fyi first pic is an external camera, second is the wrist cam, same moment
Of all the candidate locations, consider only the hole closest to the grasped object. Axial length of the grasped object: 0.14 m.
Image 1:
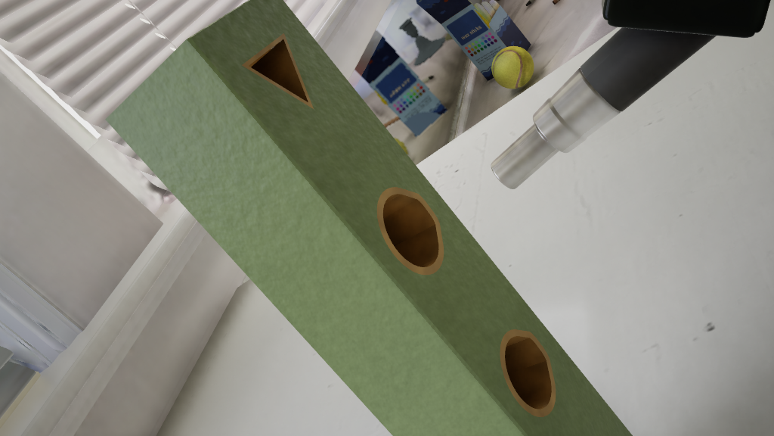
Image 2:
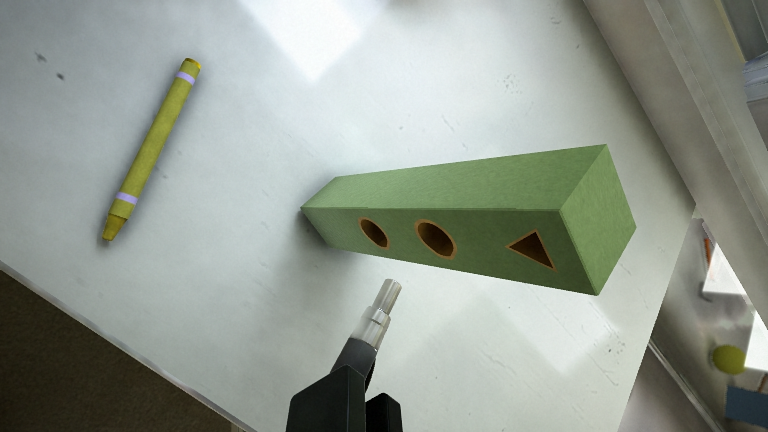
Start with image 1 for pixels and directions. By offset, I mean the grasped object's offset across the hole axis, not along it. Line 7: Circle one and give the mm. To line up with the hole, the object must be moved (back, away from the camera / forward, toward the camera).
Back, away from the camera, 2 mm
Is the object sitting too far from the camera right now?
No
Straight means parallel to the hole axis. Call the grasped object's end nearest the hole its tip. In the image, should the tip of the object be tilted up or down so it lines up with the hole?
up
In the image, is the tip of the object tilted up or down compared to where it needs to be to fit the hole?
down
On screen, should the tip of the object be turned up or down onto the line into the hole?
up
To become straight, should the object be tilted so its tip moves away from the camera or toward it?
It should be tilted so its tip moves away from the camera.
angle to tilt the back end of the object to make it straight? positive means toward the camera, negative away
+8°
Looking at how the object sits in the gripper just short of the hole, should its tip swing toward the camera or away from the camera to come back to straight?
Its tip should swing 8° away from the camera.
